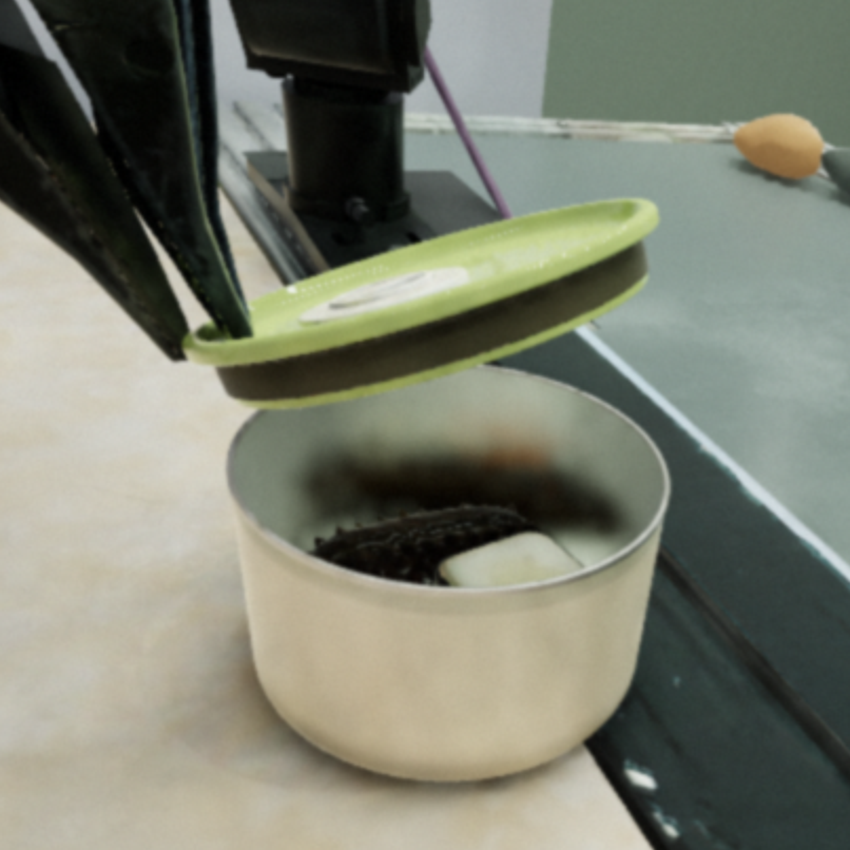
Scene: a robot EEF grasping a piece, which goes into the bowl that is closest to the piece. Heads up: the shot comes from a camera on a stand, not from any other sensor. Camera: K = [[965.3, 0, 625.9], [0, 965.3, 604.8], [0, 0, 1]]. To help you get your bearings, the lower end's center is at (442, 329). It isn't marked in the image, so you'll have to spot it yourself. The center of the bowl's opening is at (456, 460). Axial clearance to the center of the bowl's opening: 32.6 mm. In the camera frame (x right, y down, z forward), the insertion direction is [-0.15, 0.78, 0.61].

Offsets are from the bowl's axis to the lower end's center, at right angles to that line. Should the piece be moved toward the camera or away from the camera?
toward the camera
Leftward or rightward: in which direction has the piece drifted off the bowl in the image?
Leftward
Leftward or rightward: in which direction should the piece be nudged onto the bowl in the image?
Rightward
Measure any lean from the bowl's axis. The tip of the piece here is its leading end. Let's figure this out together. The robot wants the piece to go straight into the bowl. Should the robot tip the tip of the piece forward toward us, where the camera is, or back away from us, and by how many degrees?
Back away from us, 13 degrees.
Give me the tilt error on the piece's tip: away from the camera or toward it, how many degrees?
Toward the camera, 13°
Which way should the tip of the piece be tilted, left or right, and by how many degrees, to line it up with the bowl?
Left, 21 degrees
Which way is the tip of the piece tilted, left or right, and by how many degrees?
Right, 21 degrees
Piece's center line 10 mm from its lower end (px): (429, 289)
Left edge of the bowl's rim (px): (235, 444)
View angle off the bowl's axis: 59 degrees
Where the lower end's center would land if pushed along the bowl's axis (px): (438, 443)
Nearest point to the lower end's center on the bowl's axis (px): (462, 345)
